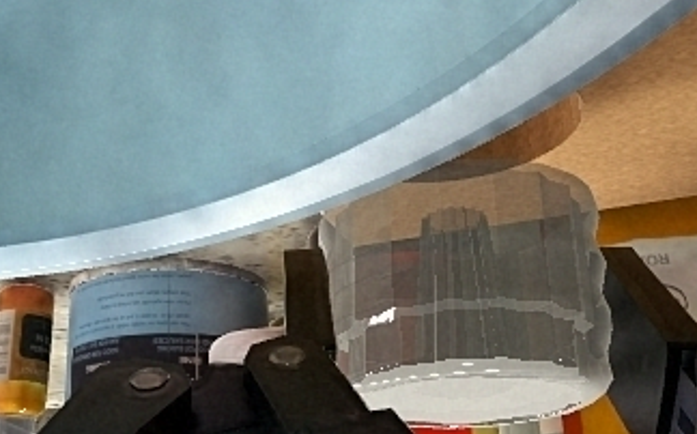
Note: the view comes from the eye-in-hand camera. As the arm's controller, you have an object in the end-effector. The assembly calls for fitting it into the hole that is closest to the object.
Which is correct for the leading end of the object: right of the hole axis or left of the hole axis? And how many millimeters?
0.0 mm
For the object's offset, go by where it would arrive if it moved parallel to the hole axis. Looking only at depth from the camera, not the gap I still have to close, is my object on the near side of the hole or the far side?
It's on the near side.
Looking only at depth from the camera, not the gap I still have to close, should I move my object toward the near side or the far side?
Toward the far side.
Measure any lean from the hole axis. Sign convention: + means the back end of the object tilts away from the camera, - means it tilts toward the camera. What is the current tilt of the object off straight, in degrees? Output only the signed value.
-2
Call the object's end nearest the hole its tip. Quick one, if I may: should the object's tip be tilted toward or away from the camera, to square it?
Toward
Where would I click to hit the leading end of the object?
(453, 217)
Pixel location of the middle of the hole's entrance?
(445, 130)
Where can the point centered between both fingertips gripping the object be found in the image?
(450, 288)
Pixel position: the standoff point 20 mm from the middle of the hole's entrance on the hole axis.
(454, 225)
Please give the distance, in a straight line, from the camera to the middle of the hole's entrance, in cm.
18.5 cm
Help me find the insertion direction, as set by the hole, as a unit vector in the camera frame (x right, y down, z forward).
[-0.02, -0.93, 0.37]
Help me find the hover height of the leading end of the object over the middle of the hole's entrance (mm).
19.5 mm
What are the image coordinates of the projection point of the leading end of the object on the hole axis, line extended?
(454, 222)
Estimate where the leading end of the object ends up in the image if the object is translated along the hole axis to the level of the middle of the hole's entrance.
(444, 124)
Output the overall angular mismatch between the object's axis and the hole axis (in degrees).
2°
